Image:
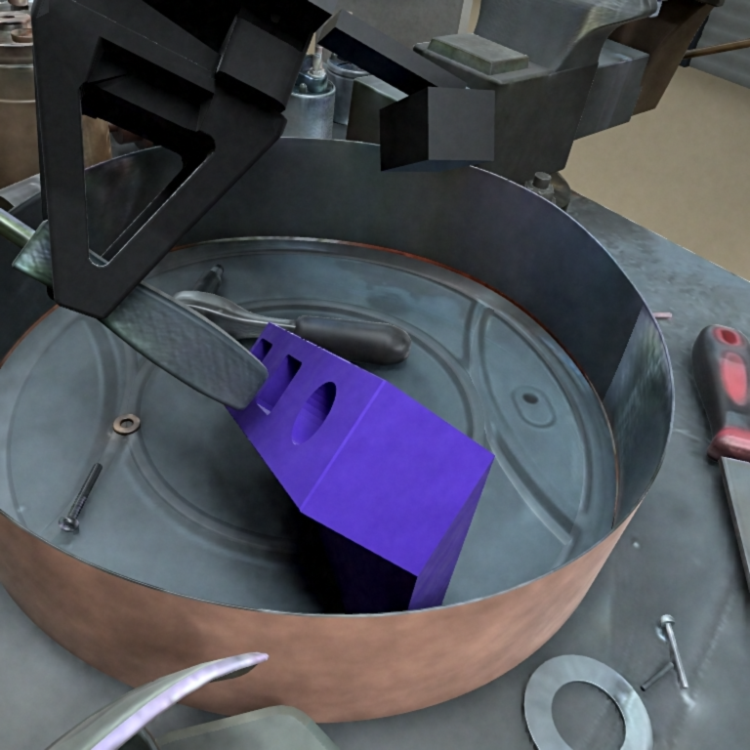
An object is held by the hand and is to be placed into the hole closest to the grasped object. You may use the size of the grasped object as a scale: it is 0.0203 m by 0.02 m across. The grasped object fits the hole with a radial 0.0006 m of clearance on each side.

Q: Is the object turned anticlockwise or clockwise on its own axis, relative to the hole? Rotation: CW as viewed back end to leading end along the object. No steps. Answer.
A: clockwise
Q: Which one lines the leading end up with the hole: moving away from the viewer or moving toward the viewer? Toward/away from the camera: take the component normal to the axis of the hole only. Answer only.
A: away
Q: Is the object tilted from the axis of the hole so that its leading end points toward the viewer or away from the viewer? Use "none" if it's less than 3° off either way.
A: none
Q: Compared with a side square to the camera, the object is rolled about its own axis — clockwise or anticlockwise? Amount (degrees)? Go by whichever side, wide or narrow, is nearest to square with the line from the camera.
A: clockwise, 6.2°
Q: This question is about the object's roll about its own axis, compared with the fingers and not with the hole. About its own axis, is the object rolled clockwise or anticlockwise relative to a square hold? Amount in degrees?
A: clockwise, 3.0°
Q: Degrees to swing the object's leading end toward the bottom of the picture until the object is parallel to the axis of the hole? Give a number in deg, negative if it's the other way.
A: -1.6
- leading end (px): (255, 389)
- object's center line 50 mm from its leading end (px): (125, 303)
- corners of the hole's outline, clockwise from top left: (287, 353), (302, 363), (268, 415), (255, 402)
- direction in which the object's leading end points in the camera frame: [0.74, 0.54, 0.40]
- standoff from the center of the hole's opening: 6.8 mm
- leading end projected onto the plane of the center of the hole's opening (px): (271, 399)
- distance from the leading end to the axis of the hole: 6.9 mm
